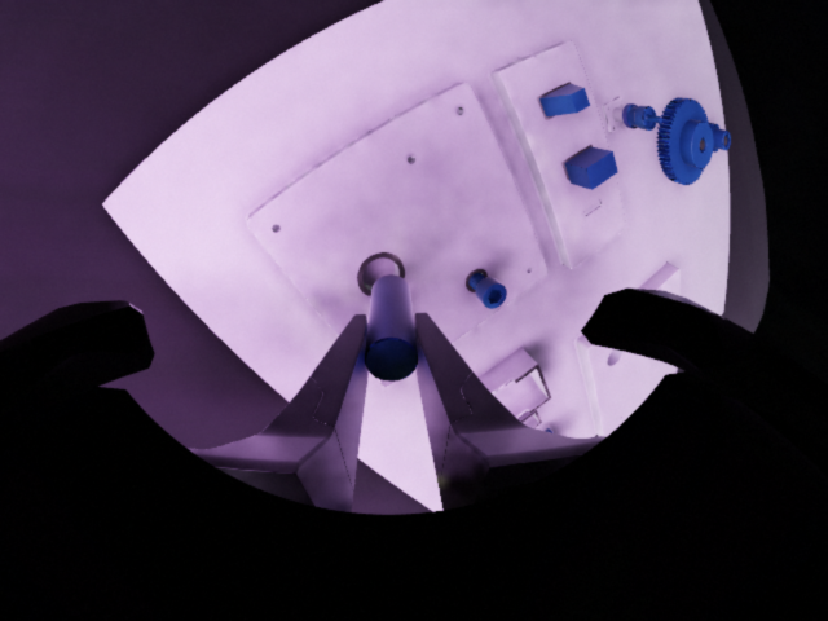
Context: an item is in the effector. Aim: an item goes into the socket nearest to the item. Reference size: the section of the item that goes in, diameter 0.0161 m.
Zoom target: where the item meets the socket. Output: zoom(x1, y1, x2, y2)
zoom(340, 210, 510, 380)
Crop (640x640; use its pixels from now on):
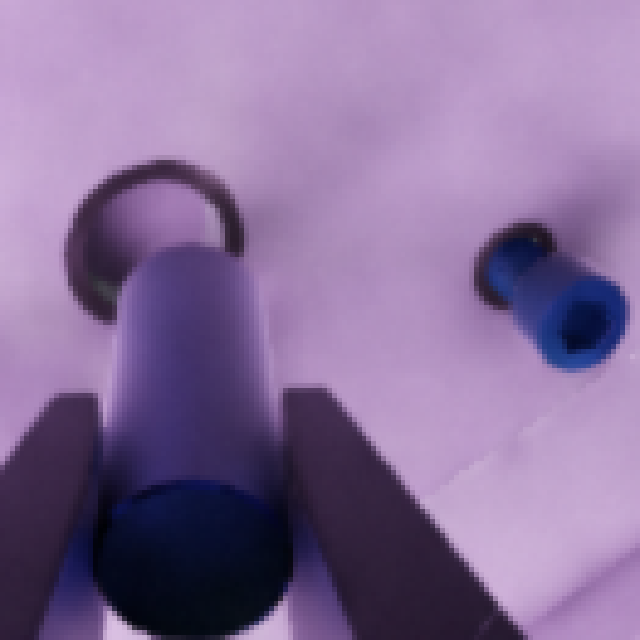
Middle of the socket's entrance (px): [155, 249]
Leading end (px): [191, 309]
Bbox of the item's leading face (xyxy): [118, 241, 264, 374]
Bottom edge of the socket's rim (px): [158, 314]
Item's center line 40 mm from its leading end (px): [194, 505]
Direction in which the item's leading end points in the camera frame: [-0.06, -0.46, 0.89]
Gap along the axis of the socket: 14.1 mm
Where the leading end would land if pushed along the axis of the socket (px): [160, 260]
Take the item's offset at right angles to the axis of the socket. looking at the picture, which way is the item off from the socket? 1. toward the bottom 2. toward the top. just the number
1
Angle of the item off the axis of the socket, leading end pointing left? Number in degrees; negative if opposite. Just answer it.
-15
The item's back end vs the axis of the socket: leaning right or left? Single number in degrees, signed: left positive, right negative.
15
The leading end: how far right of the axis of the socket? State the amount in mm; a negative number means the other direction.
0.5
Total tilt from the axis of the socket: 15°
